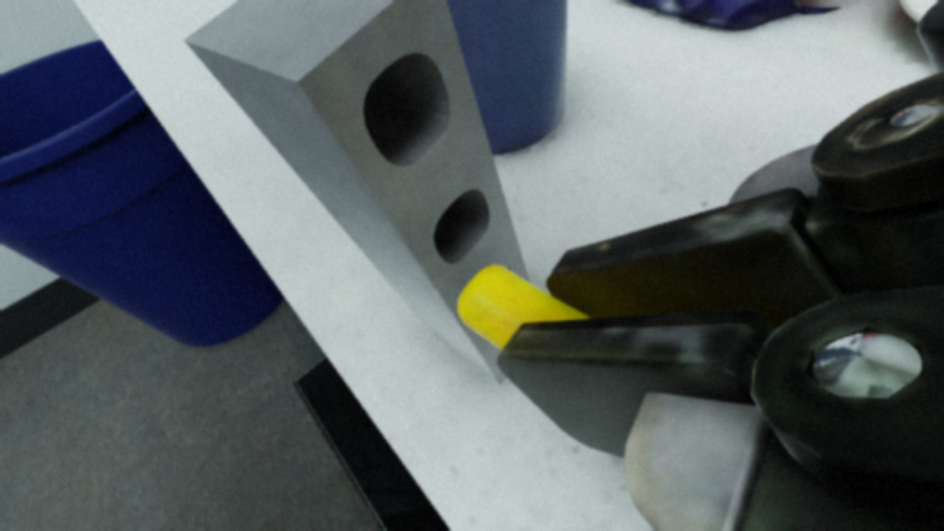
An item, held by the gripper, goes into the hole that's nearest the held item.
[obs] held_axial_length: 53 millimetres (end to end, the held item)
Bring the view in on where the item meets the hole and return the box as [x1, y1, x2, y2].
[300, 130, 600, 430]
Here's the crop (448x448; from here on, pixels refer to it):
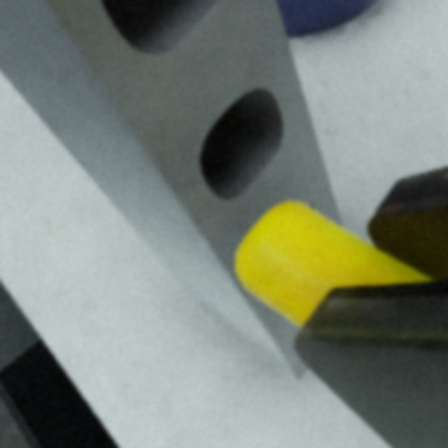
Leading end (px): [258, 236]
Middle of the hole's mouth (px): [244, 146]
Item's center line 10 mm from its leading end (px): [325, 279]
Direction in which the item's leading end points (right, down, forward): [-0.79, -0.49, 0.36]
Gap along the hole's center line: 8.1 mm
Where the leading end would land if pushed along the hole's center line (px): [211, 208]
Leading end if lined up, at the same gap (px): [292, 171]
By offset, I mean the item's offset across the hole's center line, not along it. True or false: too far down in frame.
True
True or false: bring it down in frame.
False
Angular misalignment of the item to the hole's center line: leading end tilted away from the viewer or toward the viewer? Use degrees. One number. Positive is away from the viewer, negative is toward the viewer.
-10
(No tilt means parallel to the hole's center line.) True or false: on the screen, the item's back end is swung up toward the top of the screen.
False
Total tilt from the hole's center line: 10°
